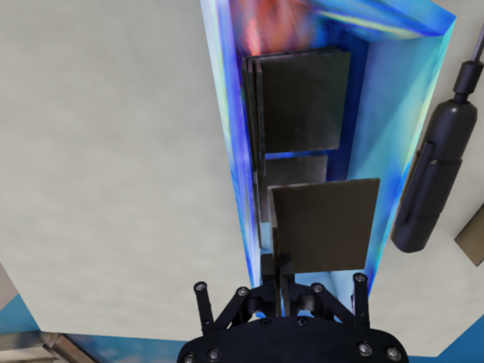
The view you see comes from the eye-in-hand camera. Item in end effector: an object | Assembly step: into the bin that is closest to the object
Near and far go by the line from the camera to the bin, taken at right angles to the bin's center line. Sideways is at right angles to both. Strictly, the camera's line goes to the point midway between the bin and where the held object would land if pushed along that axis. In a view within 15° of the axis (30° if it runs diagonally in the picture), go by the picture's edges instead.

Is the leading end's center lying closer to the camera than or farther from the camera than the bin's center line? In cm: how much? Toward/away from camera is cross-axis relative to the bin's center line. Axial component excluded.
0.6 cm closer
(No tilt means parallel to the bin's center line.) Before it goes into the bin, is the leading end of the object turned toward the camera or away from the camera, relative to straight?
away
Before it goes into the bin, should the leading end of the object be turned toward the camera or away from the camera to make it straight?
toward
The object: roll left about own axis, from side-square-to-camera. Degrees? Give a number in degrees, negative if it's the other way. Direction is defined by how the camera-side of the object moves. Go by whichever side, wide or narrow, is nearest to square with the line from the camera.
-17
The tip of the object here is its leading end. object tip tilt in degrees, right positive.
-2
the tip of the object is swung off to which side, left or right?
left
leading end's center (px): (319, 230)
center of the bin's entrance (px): (319, 223)
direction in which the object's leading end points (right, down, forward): [0.01, -0.51, 0.86]
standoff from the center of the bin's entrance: 1.2 cm
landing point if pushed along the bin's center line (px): (315, 218)
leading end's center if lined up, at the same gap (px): (323, 235)
